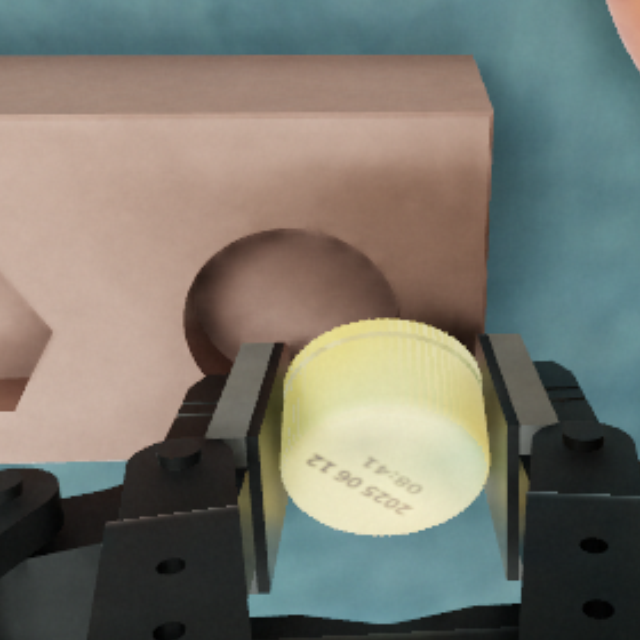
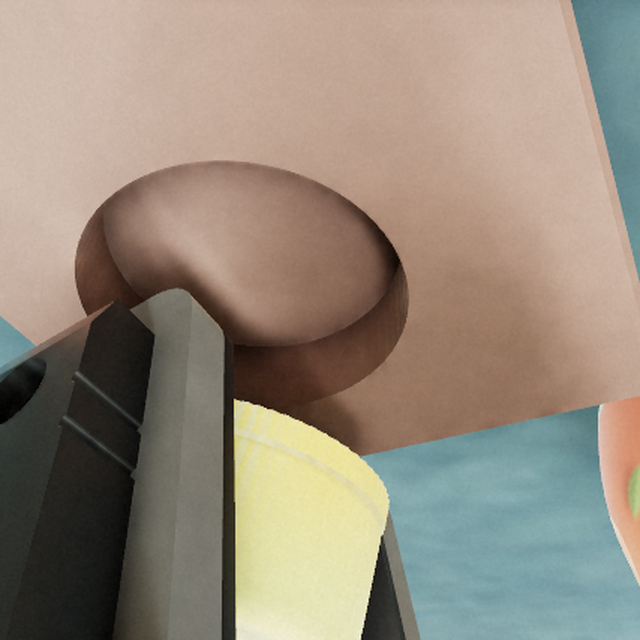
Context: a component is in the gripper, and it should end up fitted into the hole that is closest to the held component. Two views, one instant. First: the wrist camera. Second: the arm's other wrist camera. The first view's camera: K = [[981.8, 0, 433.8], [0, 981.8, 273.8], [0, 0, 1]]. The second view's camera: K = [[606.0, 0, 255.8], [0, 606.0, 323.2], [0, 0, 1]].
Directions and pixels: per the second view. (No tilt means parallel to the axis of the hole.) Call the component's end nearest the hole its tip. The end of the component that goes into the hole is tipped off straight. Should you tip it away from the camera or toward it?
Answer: away
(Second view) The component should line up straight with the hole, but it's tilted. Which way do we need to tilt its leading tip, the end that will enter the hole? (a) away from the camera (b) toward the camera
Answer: a
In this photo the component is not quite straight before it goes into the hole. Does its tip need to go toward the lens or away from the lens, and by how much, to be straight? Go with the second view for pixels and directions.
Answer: Away from the lens, 8°
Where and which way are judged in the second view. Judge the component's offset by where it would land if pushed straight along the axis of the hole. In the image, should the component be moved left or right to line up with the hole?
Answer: Left
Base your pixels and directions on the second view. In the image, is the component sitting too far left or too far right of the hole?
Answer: Right
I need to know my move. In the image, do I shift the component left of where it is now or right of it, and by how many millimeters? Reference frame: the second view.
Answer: Left of it, 4 mm
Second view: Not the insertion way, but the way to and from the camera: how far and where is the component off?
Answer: 15 mm too far from the camera
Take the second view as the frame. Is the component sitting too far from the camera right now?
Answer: Yes
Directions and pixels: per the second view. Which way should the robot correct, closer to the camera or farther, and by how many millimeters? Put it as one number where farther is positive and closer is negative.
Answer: -15 mm
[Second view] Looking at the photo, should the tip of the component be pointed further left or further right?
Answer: It should be pointed further left.
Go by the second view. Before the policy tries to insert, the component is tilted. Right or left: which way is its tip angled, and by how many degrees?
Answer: Right, 10 degrees
